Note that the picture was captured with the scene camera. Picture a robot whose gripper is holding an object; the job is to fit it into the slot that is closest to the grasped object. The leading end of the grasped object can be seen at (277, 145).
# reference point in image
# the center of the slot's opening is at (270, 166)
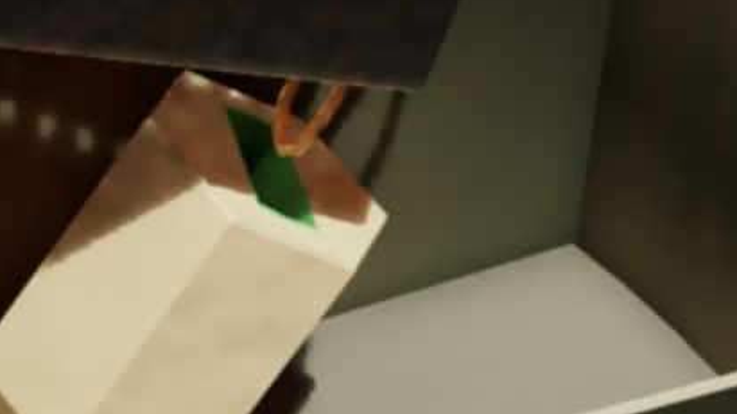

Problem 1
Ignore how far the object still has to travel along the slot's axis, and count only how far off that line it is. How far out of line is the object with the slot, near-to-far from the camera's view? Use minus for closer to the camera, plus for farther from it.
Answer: -3.3 mm
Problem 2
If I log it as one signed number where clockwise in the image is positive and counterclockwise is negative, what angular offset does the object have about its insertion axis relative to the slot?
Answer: 4°
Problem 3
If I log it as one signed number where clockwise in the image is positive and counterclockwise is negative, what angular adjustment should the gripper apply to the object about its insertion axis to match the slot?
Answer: -4°
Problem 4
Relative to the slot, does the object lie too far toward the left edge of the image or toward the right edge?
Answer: It lies too far toward the left edge.
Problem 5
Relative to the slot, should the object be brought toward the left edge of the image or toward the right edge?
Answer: It should be brought toward the right edge.
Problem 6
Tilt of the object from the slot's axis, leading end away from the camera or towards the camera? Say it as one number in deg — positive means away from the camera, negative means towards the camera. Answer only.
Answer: 2
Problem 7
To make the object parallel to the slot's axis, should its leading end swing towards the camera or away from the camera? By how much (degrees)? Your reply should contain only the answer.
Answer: 2° towards
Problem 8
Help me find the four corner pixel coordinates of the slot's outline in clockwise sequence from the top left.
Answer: (224, 105), (280, 128), (316, 229), (259, 206)
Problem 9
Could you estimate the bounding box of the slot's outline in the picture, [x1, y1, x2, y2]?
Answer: [224, 105, 316, 229]
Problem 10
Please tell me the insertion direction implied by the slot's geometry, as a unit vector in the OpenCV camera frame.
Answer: [-0.53, 0.74, 0.41]
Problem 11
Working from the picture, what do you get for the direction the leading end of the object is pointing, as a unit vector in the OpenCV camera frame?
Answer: [-0.48, 0.76, 0.44]
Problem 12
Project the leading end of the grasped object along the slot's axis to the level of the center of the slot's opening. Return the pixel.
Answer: (255, 174)
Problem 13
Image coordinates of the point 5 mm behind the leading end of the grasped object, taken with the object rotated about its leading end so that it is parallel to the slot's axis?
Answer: (307, 103)
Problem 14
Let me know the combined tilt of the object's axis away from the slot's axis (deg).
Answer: 3
